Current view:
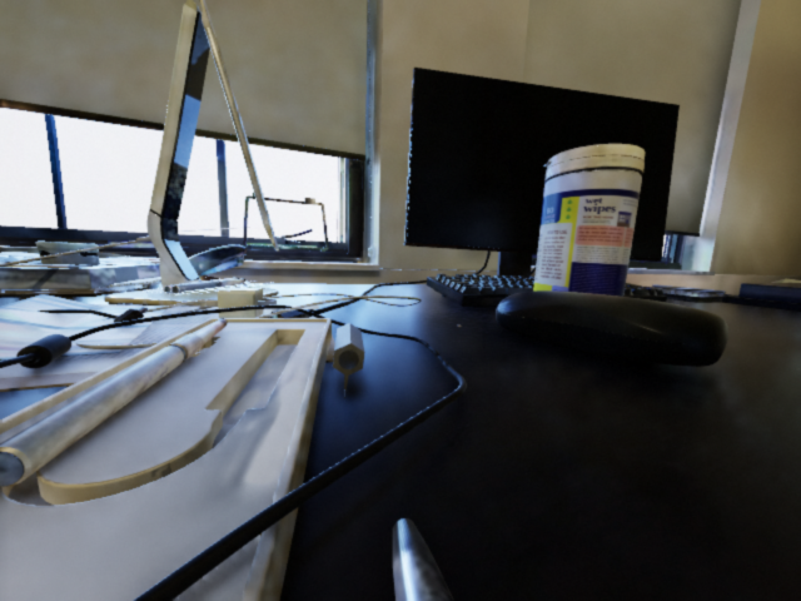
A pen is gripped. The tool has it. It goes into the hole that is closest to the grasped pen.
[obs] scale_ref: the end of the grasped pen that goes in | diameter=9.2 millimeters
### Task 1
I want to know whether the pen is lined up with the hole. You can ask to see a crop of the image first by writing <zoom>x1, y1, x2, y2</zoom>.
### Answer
<zoom>150, 211, 540, 601</zoom>
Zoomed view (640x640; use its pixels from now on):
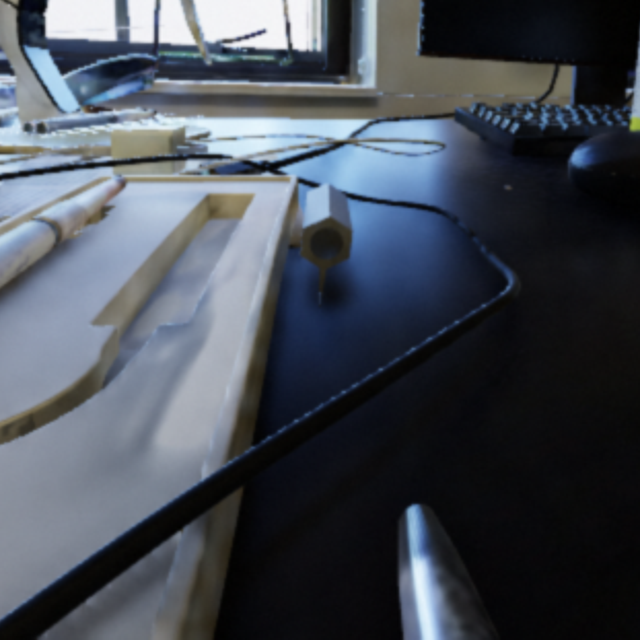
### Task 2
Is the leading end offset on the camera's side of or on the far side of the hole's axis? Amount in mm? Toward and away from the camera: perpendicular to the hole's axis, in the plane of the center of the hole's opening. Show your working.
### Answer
Leading end at [416, 521], hole at [326, 243]
Gap along the axis ≈ 95.4 mm
Pushed straight in, it lands at [356, 233]
Its miss has a component of 6.0 px towards the camera
Scale that way ≈ 3.18 px/mm
Offset = 6.0 / 3.18 = 1.9 mm
Answer: Camera's side, 1.9 mm
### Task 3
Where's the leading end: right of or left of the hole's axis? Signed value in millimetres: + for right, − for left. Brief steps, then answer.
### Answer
Leading end at [416, 521], hole at [326, 243]
Gap along the axis ≈ 95.4 mm
Pushed straight in, it lands at [356, 233]
Its miss has a component of 31.1 px right
Scale that way ≈ 3.37 px/mm
Offset = 31.1 / 3.37 = 9.2 mm
Answer: +9.2
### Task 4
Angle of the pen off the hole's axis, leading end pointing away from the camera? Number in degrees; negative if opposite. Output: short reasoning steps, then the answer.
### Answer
Leading end at [416, 521]
10 mm back along its center line: [443, 619]
If it were straight, that would be at [438, 624]
The difference has a component of 3.8 px towards the camera
At about 9.29 px/mm, that's 3.8 / 9.29 = 0.4 mm
Its back end leans asin(0.4 / 10) = 2° that way, so its leading end points away from the camera
Answer: +2
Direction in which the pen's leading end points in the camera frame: [-0.22, -0.10, 0.97]
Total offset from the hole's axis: 9.4 mm
